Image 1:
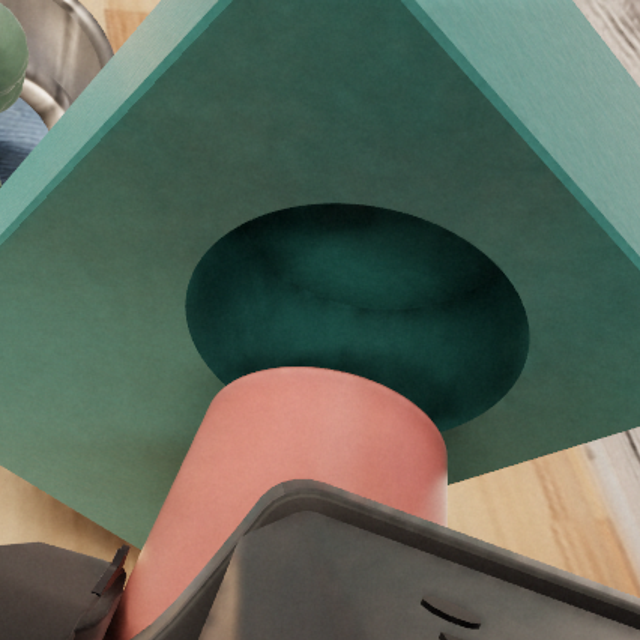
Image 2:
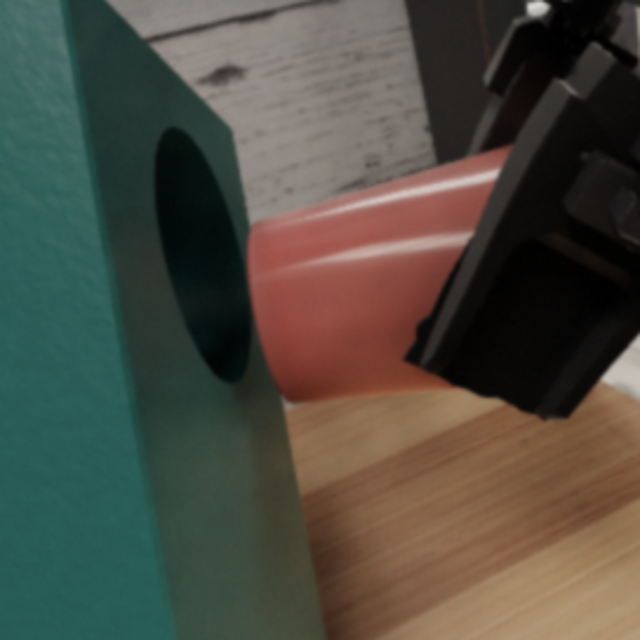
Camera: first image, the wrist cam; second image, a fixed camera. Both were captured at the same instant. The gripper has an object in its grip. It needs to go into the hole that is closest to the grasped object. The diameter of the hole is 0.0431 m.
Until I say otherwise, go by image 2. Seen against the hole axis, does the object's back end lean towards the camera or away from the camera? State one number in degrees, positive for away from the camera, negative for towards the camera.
0

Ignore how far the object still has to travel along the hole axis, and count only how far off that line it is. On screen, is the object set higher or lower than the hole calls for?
lower

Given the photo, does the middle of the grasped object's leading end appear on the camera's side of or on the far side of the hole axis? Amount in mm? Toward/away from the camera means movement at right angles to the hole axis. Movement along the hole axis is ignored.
far side, 6 mm

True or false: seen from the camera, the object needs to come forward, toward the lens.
True
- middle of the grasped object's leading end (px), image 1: (323, 443)
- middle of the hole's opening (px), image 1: (347, 339)
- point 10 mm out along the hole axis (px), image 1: (334, 400)
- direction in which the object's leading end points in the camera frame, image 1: [0.27, -0.80, 0.54]
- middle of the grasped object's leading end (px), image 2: (275, 313)
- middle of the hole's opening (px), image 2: (208, 257)
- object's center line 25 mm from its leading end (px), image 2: (414, 286)
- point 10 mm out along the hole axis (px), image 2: (267, 245)
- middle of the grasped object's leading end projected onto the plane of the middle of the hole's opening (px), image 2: (234, 321)
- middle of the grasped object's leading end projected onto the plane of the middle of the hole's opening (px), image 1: (332, 401)
